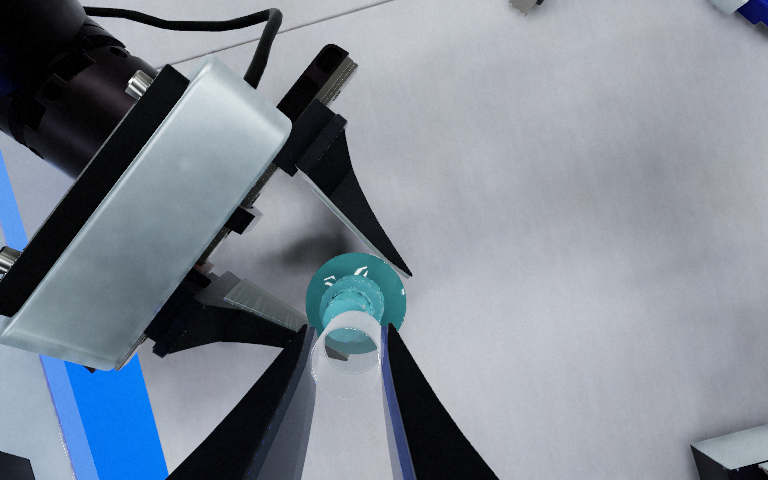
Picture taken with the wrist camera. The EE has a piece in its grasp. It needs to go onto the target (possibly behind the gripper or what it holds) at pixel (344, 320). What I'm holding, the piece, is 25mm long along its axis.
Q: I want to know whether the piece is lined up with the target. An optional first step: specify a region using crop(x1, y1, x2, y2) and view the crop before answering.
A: crop(270, 260, 430, 420)
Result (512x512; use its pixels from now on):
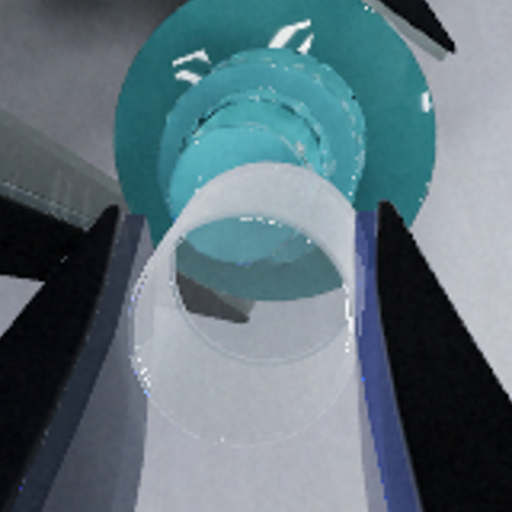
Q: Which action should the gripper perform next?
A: Move the piece 3 mm to the left and 7 mm toward the top of the picture. Then guide it straight on.
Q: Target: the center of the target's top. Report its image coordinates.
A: (237, 194)
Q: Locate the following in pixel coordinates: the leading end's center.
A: (268, 263)
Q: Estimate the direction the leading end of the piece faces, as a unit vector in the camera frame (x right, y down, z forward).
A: [0.01, 0.05, 1.00]
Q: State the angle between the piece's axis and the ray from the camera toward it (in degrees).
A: 13 degrees
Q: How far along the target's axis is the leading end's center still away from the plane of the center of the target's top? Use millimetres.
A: Hard to tell from nearly end-on: about 0 to 8 mm. A side view would settle it.
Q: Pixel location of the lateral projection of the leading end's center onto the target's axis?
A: (235, 197)
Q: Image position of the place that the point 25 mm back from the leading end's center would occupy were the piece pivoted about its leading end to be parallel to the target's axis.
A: (239, 334)
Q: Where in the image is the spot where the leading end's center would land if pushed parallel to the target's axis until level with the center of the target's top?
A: (270, 258)
